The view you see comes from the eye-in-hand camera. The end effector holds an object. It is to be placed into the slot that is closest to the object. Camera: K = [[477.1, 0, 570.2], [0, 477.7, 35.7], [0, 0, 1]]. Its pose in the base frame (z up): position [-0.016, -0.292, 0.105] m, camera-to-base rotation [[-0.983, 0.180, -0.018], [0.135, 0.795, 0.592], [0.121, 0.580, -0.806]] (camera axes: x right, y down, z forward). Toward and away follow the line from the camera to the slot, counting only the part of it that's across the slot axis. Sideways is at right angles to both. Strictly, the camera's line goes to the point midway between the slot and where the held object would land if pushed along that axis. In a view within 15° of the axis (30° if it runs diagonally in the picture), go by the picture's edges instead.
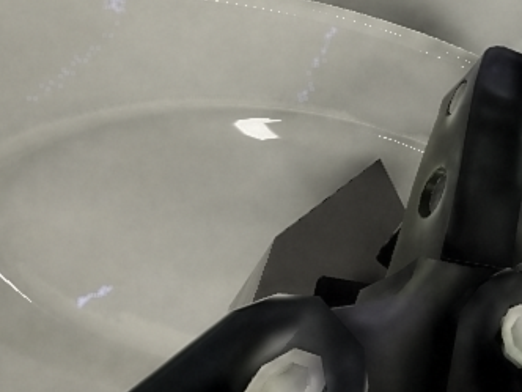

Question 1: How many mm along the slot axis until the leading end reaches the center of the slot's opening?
4 mm
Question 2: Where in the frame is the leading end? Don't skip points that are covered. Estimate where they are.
(397,267)
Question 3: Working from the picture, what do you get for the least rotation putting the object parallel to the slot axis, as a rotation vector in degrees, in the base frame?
[1, -1, -1]
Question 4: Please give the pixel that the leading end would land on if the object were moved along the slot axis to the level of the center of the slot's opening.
(388,275)
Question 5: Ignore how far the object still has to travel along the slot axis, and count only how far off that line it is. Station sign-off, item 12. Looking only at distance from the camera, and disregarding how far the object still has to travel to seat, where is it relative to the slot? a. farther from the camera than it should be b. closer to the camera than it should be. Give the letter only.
a
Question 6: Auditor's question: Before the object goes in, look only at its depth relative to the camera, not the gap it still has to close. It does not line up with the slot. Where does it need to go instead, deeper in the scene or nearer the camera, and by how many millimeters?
Nearer the camera, 9 mm
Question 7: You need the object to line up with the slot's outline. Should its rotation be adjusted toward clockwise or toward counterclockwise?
It should be adjusted toward counterclockwise.
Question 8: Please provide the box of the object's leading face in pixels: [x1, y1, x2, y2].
[373, 248, 420, 285]
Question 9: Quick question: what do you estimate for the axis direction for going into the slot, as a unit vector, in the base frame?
[0.71, 0.71, 0.00]
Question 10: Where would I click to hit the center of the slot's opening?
(352,299)
